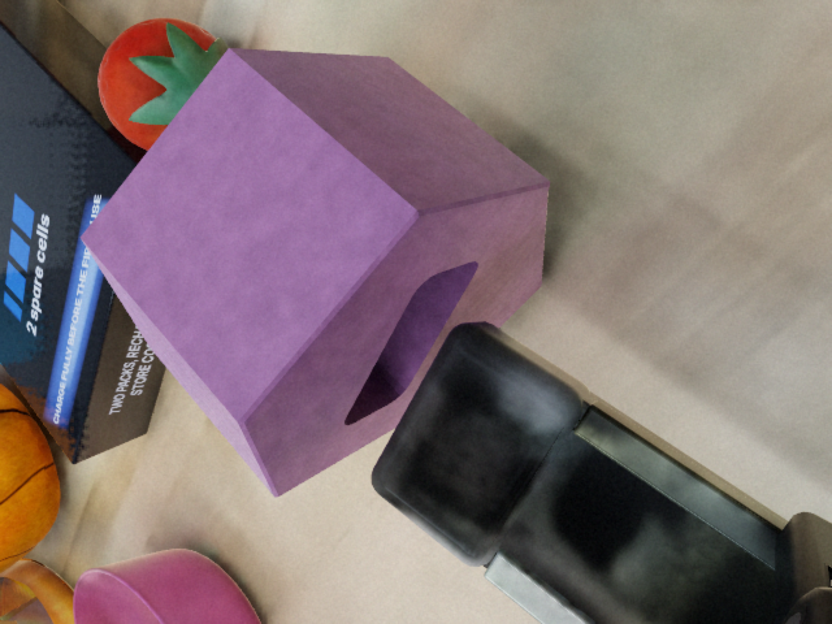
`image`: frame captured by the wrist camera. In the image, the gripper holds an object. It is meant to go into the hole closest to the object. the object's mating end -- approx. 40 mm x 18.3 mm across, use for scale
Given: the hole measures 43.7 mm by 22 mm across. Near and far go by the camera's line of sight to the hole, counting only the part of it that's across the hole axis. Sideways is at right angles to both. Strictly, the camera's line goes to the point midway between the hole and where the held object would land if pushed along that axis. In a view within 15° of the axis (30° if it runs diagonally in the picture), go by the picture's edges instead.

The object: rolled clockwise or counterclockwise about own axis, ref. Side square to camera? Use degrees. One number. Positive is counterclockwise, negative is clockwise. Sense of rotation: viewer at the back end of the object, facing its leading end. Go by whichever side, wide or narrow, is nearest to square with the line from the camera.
20
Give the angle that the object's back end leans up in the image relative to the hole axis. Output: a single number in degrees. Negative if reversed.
9
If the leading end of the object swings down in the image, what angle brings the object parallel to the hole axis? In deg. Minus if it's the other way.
-9
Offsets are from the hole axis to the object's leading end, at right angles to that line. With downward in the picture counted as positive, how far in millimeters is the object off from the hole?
+6 mm
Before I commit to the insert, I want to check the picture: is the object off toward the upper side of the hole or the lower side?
It's off toward the lower side in the picture.
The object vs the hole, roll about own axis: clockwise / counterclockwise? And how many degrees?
clockwise, 20°
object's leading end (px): (421, 395)
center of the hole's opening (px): (410, 346)
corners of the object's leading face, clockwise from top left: (452, 319), (479, 317), (396, 461), (361, 477)
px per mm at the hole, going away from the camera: 1.5
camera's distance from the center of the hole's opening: 14.5 cm
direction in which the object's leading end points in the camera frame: [-0.78, -0.52, 0.35]
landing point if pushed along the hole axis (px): (391, 365)
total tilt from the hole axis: 9°
